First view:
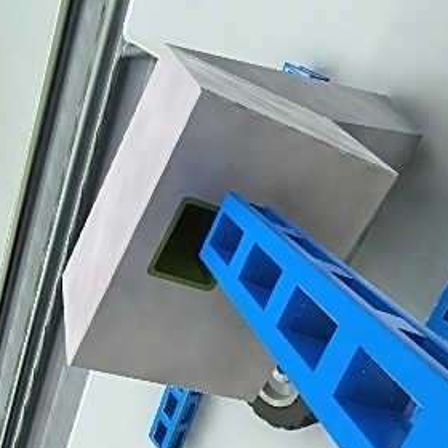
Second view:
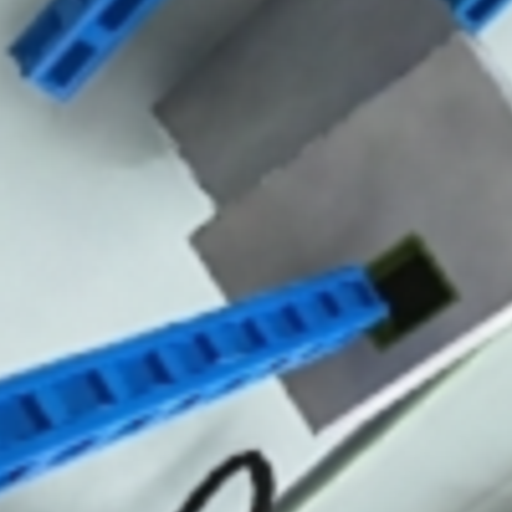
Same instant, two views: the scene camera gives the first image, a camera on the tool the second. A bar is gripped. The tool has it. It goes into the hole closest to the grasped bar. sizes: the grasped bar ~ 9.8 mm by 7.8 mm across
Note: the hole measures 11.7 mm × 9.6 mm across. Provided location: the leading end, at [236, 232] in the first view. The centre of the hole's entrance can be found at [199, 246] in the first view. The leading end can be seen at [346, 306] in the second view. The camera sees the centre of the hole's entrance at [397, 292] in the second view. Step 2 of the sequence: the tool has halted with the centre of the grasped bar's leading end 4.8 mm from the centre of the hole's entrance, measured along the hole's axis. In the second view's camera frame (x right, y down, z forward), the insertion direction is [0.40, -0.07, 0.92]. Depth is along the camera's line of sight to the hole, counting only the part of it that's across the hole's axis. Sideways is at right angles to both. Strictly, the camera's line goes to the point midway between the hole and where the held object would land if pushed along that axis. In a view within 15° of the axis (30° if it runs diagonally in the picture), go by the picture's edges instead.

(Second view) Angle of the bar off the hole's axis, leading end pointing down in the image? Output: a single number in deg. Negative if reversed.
-7.3

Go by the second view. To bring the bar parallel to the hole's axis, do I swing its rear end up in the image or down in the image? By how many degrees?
Up, 7.3°

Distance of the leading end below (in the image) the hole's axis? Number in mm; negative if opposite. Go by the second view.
1.9

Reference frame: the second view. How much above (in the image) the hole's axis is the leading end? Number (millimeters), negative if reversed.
-1.9

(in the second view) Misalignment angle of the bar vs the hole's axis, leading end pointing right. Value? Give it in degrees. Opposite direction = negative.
6.9

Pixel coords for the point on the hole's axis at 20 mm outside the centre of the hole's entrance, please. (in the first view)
[237, 333]

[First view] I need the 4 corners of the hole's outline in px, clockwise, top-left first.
[186, 202], [245, 222], [210, 286], [152, 270]

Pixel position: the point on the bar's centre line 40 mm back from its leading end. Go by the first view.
[407, 406]

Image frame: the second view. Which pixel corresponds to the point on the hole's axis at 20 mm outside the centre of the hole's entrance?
[361, 293]

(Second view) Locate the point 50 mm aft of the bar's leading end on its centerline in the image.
[175, 370]

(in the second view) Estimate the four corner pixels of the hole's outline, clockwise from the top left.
[343, 287], [413, 238], [453, 297], [382, 346]

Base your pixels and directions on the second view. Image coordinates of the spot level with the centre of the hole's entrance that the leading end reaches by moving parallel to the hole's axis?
[355, 306]

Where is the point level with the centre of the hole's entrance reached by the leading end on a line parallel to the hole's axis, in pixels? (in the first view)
[227, 216]
